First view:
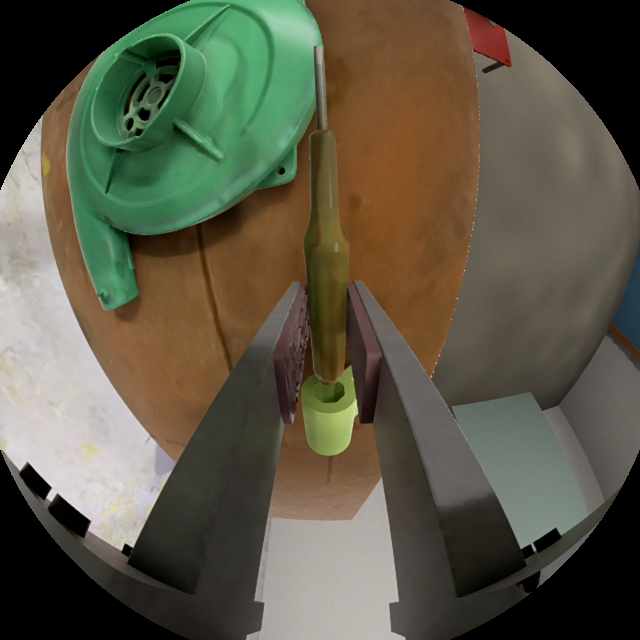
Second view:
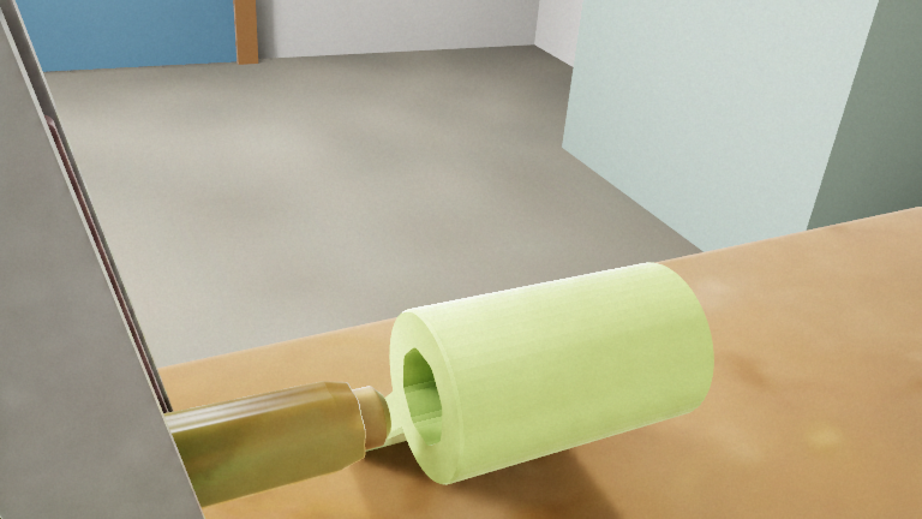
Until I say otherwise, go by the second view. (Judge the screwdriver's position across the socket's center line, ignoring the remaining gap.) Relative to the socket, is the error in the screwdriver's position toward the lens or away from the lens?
Away from the lens
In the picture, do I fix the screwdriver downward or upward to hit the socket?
Fix it upward in the picture.
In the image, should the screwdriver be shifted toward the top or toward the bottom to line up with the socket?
Toward the top
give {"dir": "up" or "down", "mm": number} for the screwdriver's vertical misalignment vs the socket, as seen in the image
{"dir": "down", "mm": 1}
